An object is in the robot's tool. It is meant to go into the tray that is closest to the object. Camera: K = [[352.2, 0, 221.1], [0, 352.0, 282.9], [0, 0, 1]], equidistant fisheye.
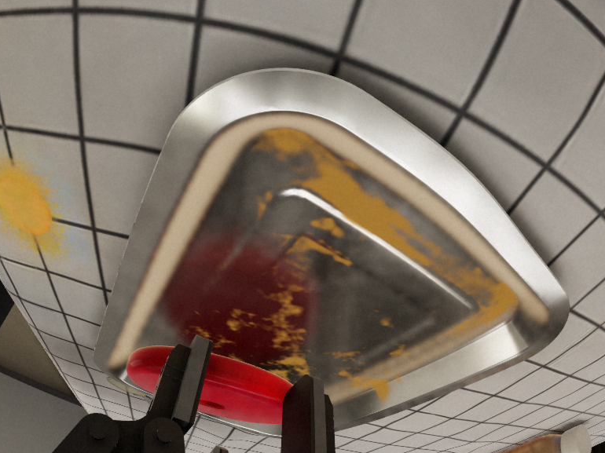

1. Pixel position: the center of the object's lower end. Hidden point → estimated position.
(217, 379)
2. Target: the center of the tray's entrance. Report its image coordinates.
(280, 369)
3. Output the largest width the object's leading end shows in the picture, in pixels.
173 px
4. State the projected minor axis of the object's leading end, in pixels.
42 px
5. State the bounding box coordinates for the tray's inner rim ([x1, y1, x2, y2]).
[103, 73, 562, 440]
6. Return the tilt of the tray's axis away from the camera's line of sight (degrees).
64°
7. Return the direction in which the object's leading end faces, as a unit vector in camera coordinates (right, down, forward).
[0.25, -0.84, 0.48]
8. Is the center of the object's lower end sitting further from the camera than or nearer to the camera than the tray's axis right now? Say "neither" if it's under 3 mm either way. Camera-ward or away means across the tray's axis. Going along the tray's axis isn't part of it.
further
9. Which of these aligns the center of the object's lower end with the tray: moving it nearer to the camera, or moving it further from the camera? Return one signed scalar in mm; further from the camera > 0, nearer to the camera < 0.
-14.3
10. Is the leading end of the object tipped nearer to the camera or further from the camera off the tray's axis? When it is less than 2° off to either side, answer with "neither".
nearer
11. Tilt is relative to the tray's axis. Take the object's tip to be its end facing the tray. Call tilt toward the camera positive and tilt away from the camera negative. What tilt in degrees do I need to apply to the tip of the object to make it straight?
-9°
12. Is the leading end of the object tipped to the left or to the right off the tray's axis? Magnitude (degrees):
right, 1°
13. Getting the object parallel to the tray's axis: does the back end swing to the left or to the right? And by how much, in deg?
right, 1°
